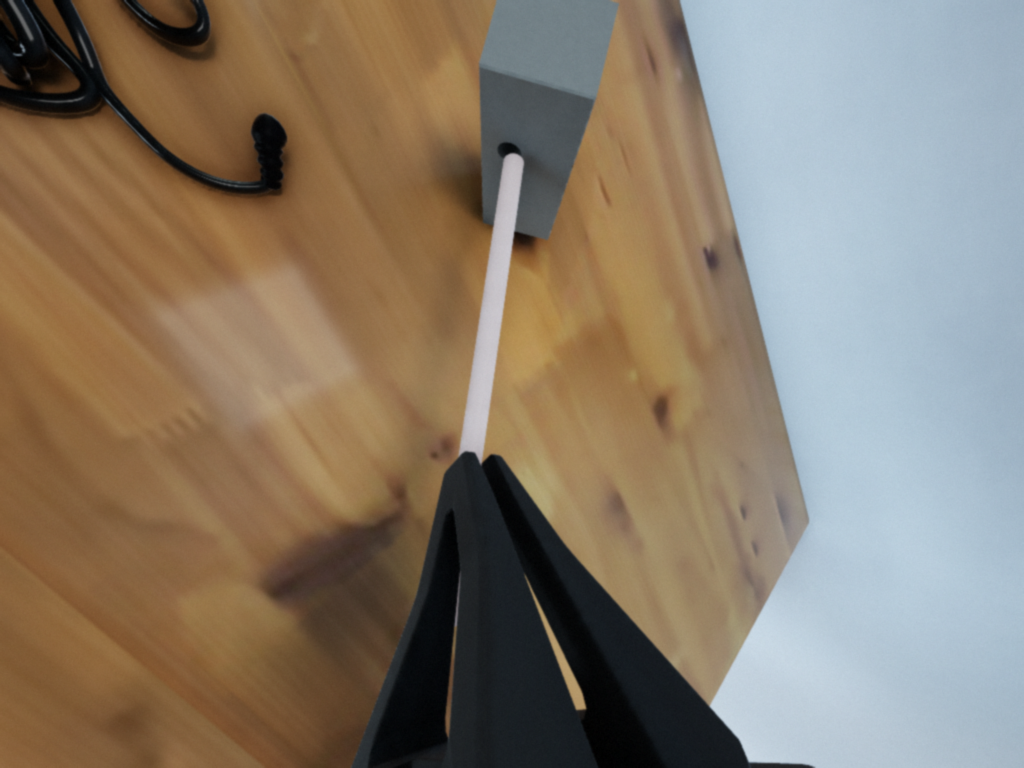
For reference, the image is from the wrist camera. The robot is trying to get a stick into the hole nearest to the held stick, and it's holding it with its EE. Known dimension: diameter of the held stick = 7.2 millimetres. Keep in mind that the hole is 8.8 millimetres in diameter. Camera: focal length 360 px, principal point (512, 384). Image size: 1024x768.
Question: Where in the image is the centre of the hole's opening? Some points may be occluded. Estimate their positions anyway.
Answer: (509, 152)

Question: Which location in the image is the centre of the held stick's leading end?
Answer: (513, 160)

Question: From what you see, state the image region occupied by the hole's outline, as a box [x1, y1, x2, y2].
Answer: [497, 142, 521, 161]

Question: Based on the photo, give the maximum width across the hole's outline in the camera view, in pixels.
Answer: 25 px

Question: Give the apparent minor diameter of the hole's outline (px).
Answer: 17 px

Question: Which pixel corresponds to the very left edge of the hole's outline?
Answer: (497, 147)

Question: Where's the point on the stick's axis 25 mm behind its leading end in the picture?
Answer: (504, 223)

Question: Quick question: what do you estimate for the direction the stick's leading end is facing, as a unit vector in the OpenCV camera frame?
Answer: [0.13, -0.98, 0.18]

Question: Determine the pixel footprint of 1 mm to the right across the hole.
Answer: 2.8

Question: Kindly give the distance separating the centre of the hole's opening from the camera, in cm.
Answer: 15.4 cm

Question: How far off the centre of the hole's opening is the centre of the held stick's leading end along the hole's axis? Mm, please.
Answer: 4 mm

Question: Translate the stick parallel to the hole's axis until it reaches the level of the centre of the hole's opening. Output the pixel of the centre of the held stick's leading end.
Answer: (516, 151)

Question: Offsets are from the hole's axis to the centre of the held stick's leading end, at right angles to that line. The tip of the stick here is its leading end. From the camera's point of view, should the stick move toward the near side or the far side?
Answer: Toward the far side.

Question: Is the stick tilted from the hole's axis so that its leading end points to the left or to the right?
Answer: Left

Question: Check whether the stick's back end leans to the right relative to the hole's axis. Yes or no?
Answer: Yes

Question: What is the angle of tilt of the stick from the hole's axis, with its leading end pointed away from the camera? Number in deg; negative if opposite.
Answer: 5
